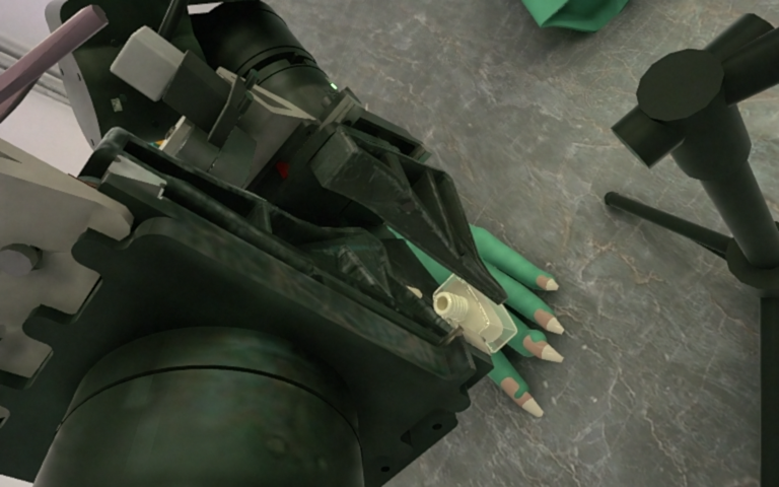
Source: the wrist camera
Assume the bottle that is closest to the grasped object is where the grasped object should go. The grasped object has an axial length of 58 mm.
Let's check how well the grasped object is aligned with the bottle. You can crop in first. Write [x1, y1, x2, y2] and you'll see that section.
[380, 240, 490, 350]
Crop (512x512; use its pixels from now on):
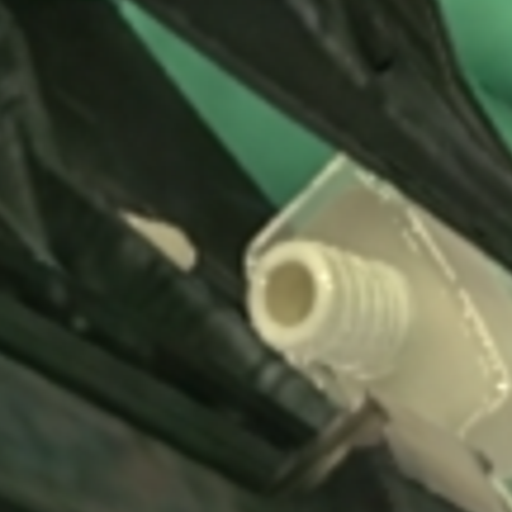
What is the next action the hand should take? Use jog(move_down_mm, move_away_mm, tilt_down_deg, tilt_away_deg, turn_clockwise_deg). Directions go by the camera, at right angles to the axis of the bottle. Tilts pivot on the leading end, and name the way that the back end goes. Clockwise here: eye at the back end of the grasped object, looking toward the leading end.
jog(-0.1, 0.3, 0, -2, 0)
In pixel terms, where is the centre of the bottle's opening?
[288, 293]
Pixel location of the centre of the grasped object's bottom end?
[186, 257]
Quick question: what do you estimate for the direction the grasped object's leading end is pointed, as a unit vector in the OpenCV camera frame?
[0.67, 0.30, 0.68]
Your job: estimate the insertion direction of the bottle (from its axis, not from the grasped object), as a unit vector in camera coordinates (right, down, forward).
[0.65, 0.29, 0.71]
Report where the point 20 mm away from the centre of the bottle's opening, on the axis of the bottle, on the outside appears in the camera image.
[168, 248]
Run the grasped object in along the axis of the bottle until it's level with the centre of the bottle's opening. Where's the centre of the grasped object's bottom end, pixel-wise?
[289, 295]
